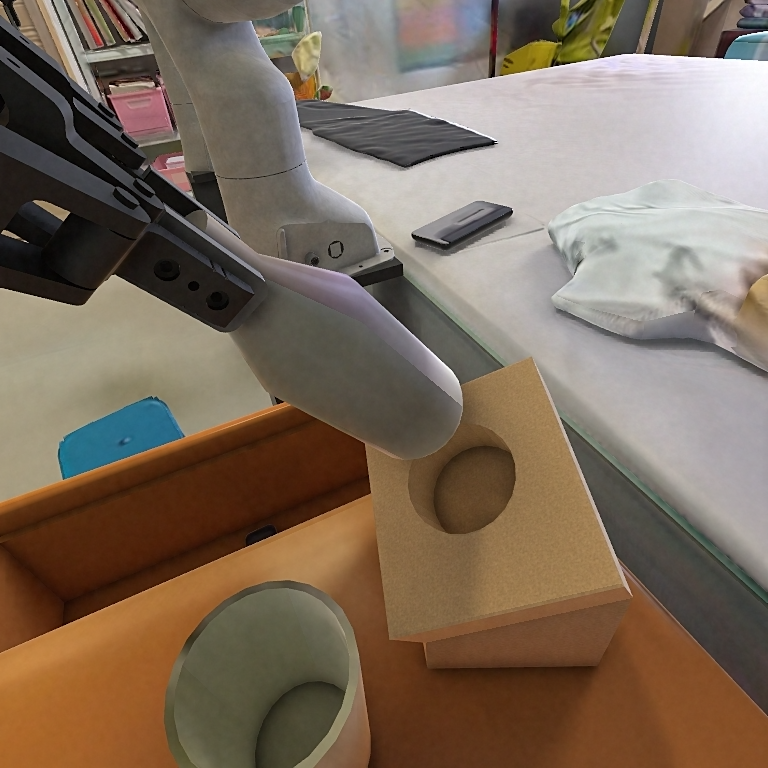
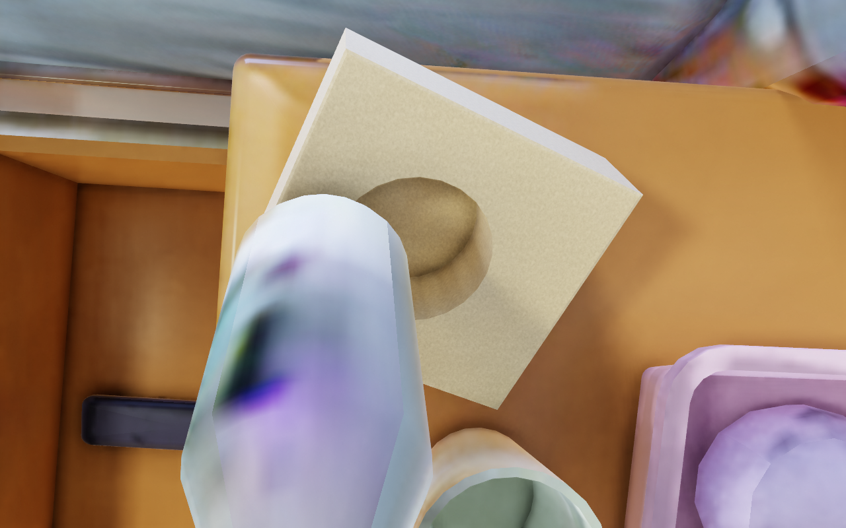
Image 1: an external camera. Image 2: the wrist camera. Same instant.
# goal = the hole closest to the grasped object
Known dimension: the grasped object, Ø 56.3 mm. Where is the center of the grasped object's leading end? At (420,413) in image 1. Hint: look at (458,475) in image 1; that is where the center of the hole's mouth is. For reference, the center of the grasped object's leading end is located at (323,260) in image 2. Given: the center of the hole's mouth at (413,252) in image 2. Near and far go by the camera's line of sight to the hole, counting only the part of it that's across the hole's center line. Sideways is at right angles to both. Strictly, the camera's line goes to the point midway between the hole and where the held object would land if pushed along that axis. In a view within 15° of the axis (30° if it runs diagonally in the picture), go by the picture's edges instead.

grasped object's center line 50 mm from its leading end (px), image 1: (367,375)
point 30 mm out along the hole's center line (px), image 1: (436,457)
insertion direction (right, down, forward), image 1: [0.48, 0.45, 0.75]
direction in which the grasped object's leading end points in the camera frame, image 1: [0.55, 0.39, 0.74]
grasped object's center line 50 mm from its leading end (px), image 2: (317,355)
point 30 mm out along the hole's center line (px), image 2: (421,292)
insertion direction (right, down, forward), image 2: [-0.10, -0.46, 0.88]
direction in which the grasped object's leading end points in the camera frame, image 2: [-0.09, -0.54, 0.84]
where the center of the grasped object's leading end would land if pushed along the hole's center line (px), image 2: (325,235)
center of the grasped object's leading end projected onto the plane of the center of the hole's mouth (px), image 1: (434,427)
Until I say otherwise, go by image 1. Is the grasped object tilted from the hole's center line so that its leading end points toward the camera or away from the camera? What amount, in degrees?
toward, 1 degree
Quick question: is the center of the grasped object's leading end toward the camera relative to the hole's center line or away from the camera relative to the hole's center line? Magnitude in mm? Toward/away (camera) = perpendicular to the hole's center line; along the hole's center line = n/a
away, 31.8 mm
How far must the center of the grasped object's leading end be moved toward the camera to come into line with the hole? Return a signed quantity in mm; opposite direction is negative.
31.8
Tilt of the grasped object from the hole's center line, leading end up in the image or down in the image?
up
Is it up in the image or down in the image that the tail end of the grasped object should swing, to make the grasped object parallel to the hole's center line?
up
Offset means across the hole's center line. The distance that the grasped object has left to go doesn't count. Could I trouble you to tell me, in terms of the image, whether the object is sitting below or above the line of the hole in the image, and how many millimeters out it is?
Above, 11.2 mm
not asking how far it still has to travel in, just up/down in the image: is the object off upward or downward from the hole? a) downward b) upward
b
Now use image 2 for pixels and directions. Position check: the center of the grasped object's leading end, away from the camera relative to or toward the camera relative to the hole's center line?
toward
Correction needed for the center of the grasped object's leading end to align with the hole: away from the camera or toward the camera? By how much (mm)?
away, 9.8 mm
